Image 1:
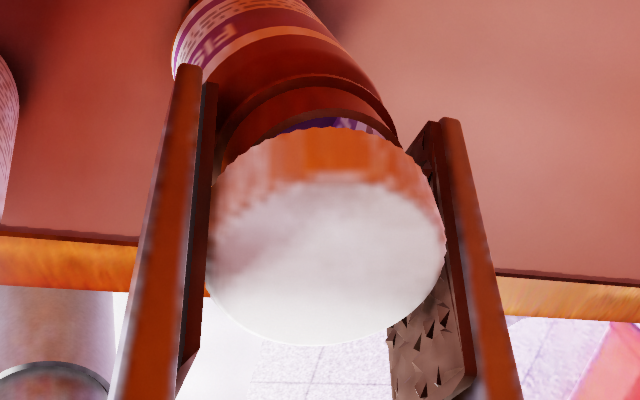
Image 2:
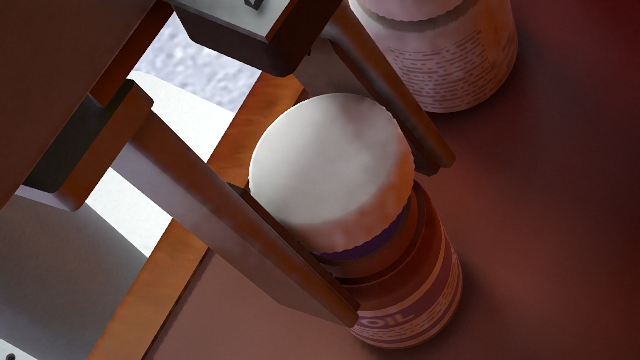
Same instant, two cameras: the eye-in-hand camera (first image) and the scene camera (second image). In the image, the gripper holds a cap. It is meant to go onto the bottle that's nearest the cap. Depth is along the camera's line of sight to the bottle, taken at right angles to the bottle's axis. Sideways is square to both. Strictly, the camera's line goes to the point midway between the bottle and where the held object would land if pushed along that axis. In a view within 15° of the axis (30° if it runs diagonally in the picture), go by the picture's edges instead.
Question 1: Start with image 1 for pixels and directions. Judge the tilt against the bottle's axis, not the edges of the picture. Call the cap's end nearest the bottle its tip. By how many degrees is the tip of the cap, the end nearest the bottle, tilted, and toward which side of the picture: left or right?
12° to the right

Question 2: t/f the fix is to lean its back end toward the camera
true

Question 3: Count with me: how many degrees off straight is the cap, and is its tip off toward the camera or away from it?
5 degrees, toward the camera.

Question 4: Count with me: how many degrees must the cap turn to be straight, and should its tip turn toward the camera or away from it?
5 degrees, away from the camera.

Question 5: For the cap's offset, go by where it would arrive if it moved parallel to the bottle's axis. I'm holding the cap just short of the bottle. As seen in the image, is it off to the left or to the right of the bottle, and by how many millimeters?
To the left, 2.6 mm
